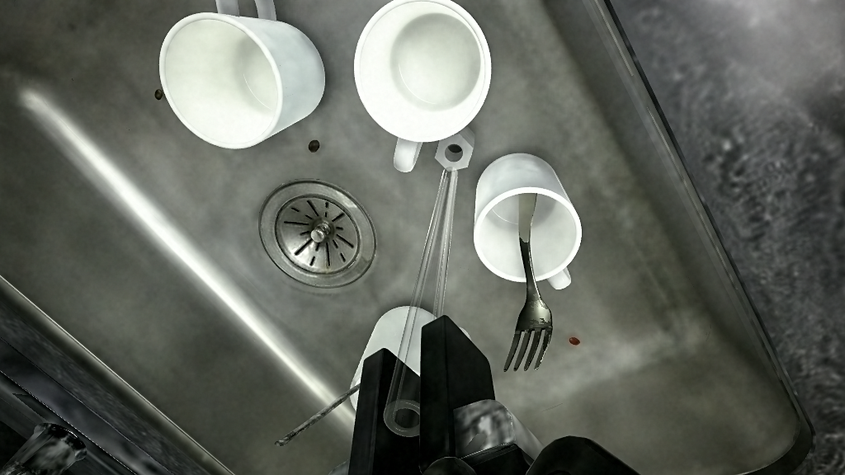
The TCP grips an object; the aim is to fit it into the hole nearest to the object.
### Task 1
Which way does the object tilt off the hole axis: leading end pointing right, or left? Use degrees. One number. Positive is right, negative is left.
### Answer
-1

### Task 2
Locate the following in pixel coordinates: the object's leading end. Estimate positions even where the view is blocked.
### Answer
[450, 174]

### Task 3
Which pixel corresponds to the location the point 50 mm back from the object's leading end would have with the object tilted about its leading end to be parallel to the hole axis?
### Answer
[444, 201]

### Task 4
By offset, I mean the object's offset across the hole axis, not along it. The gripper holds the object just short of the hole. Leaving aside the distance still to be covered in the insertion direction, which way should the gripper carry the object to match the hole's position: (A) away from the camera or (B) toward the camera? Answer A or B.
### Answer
B

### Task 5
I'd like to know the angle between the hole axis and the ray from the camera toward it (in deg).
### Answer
15 degrees

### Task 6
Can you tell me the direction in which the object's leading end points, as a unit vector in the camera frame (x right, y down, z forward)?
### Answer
[0.11, -0.39, 0.92]

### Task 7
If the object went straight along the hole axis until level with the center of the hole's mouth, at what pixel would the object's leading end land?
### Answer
[452, 163]

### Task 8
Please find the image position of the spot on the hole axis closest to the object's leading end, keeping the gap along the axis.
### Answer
[451, 162]

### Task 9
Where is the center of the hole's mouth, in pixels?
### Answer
[453, 153]

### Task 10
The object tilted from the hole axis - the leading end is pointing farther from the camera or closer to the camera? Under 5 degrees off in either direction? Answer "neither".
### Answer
neither

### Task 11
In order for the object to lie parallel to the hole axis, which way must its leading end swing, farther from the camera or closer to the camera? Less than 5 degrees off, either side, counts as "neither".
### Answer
neither

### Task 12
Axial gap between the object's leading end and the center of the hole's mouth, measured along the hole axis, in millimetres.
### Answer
Hard to tell when looking along the axis: probably 6 to 37 mm. A look from the side would help.

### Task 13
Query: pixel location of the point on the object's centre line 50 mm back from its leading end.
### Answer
[446, 196]
